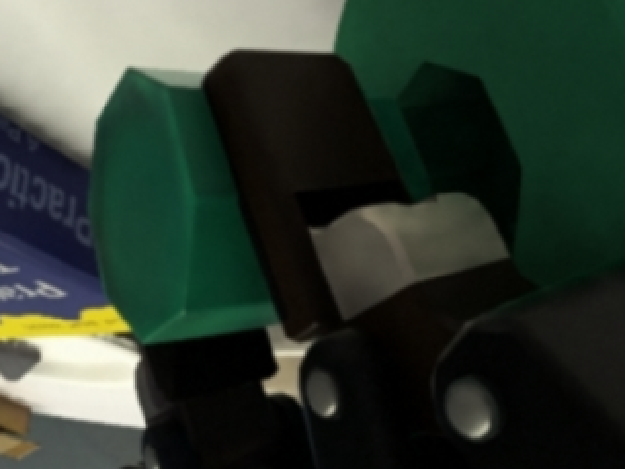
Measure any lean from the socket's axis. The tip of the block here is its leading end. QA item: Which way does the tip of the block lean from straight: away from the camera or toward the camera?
The tip leans 15° away from the camera.
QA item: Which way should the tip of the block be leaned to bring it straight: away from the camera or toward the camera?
The tip should be leaned 15° toward the camera.
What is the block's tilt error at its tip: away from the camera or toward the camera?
The tip is off by 15° away from the camera.
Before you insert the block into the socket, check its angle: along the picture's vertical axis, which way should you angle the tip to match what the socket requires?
Up
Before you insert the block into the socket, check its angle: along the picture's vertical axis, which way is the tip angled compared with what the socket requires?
Down
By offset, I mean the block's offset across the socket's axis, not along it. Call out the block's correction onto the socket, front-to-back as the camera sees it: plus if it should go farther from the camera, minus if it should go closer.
-10.2 mm
